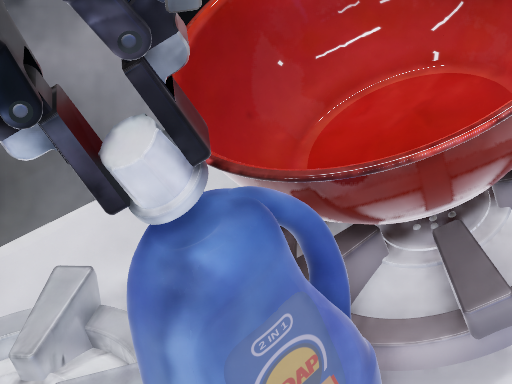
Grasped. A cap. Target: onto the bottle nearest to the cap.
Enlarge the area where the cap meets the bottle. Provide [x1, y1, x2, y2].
[80, 110, 270, 300]
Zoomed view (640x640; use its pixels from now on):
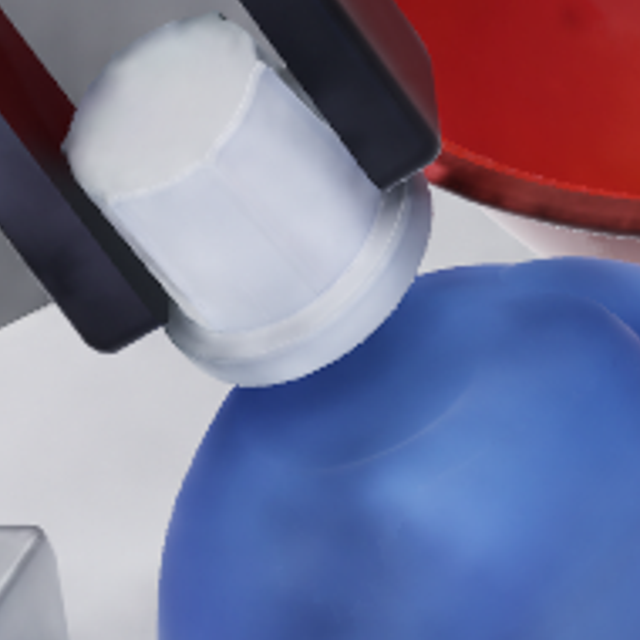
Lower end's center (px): [306, 264]
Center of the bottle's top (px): [361, 374]
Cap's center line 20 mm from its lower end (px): [183, 130]
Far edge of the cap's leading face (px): [262, 177]
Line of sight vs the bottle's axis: 55°
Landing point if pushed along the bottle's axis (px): [350, 362]
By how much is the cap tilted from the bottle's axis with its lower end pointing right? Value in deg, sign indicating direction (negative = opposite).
+14
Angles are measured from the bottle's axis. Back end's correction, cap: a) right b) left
a
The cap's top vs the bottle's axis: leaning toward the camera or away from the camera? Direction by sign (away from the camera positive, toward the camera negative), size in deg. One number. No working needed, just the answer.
-7
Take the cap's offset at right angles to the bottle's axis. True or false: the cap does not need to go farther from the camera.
True
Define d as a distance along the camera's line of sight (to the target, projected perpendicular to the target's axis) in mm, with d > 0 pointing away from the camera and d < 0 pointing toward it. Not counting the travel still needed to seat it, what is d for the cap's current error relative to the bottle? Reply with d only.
2
